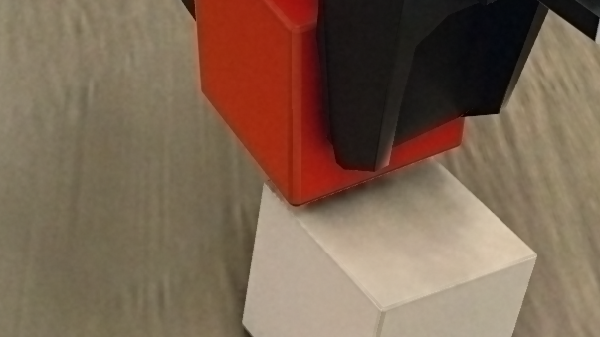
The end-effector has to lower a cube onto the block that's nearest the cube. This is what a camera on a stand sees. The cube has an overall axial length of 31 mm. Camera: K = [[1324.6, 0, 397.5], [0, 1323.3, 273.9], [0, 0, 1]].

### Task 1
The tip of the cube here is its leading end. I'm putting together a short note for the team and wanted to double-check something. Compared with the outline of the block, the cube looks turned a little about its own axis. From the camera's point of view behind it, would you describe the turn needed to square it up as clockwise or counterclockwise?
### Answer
Counterclockwise

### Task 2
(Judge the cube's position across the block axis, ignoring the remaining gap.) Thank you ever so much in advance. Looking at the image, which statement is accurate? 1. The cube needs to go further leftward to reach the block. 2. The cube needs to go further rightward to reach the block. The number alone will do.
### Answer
2

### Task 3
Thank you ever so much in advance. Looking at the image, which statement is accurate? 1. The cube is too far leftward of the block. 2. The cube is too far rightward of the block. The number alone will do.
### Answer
1

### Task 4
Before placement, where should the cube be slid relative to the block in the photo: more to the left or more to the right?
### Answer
It should be slid more to the right.

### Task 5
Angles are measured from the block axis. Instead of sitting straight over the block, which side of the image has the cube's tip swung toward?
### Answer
Right

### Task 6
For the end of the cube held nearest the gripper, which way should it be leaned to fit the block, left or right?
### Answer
right

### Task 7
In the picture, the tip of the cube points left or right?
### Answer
right

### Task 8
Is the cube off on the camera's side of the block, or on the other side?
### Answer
the other side

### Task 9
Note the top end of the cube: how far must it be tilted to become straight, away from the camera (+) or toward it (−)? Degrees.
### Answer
8°

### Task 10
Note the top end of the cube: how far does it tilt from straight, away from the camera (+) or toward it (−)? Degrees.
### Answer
-8°

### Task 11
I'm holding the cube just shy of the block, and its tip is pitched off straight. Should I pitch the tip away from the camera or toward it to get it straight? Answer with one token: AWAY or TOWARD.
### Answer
TOWARD
